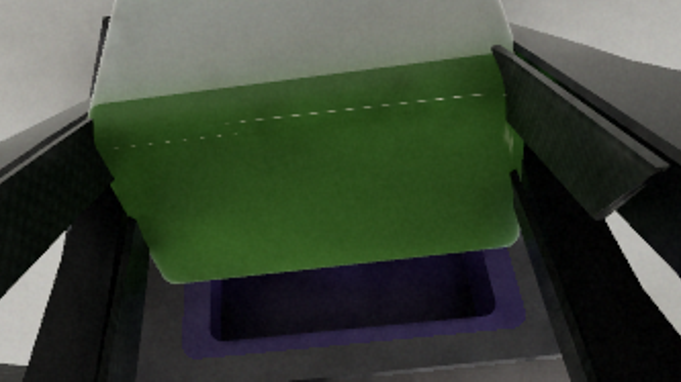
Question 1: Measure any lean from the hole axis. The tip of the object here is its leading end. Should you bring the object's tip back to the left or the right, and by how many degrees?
The left, 7°
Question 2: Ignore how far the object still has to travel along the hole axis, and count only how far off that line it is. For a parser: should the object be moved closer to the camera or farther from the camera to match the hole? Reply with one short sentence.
It should be moved farther from the camera.
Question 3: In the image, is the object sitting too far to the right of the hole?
No
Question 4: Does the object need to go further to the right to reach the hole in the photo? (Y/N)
Y
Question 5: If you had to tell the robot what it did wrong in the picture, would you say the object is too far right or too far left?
I'd say it's too far left.
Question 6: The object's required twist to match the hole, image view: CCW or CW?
CCW
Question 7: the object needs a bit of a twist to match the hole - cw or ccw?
ccw
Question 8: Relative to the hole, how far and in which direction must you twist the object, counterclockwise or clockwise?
Twist it 2° counterclockwise.
